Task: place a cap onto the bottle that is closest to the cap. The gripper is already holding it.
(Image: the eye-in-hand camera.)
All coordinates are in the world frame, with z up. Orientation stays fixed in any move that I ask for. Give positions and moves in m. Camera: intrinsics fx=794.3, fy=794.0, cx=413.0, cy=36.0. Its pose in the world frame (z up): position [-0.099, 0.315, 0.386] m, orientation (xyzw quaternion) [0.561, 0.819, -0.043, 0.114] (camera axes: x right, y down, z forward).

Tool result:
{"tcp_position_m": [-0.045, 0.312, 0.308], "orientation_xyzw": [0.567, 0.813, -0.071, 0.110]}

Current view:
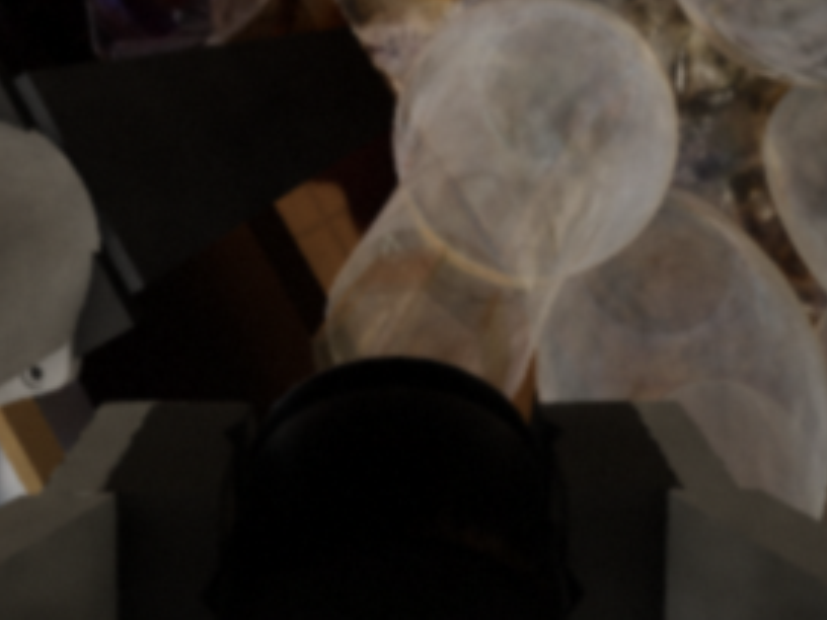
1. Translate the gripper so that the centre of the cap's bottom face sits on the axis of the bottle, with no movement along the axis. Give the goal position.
[-0.046, 0.308, 0.308]
